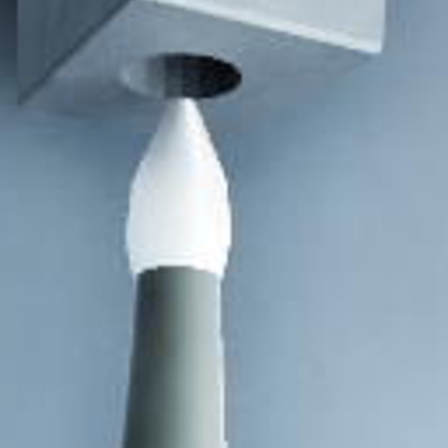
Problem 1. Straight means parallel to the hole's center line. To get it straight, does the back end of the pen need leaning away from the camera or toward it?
Away from the camera

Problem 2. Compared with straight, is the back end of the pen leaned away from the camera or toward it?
Toward the camera

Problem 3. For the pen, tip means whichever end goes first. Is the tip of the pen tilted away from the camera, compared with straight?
Yes
